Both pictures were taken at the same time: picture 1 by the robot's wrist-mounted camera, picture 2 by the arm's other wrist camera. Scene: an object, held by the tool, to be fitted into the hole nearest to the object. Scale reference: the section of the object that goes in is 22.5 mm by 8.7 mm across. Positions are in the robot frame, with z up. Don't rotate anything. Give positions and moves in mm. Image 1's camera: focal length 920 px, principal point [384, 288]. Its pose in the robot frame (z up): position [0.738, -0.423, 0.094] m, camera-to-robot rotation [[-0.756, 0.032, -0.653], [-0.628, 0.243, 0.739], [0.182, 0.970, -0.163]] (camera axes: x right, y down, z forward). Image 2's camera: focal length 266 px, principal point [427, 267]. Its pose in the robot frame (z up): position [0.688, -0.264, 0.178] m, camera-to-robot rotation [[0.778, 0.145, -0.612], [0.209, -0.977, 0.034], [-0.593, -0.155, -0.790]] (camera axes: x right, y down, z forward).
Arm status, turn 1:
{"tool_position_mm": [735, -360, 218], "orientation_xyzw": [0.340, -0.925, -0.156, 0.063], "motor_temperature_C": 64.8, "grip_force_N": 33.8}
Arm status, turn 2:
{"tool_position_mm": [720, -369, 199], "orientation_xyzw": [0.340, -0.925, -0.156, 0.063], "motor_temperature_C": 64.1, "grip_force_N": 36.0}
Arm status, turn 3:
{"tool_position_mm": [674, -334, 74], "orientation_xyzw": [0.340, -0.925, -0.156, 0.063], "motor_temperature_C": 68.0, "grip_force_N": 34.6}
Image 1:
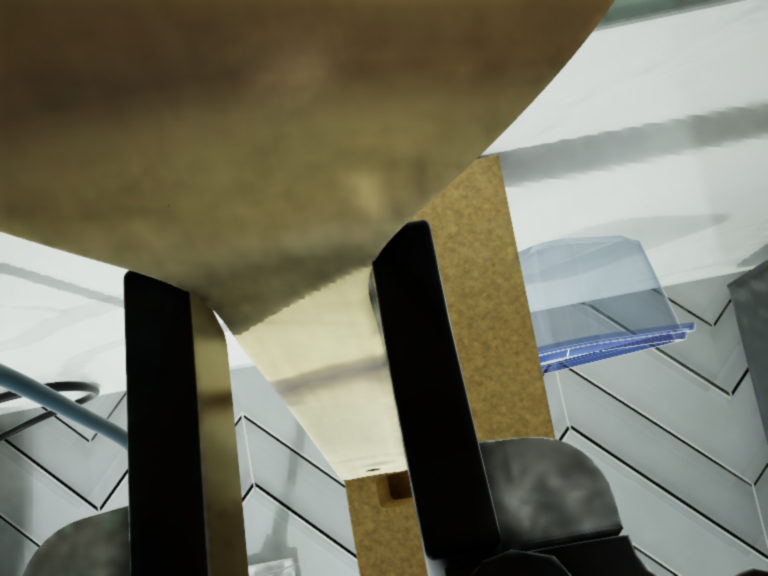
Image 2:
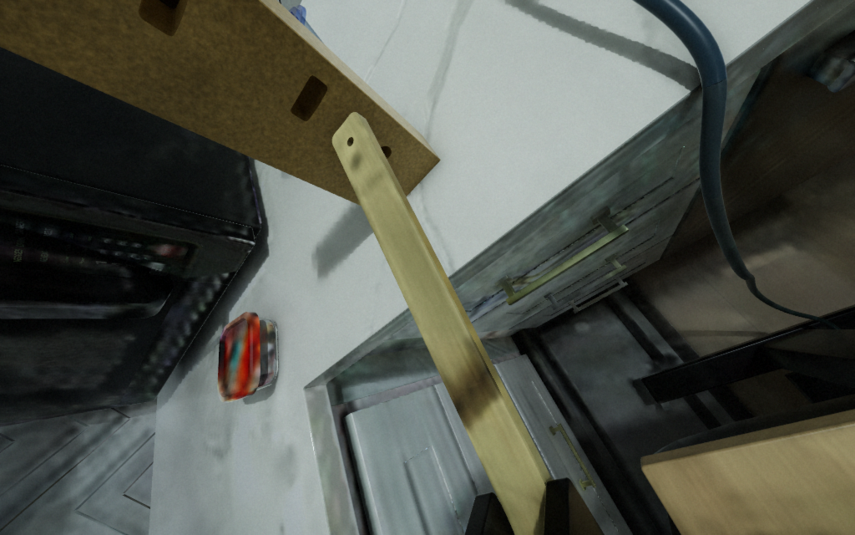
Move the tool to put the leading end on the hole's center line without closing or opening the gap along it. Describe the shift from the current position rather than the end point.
[-6, -6, 11]
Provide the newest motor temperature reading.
68.0 C
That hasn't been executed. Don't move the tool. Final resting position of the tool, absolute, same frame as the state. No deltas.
[674, -334, 74]
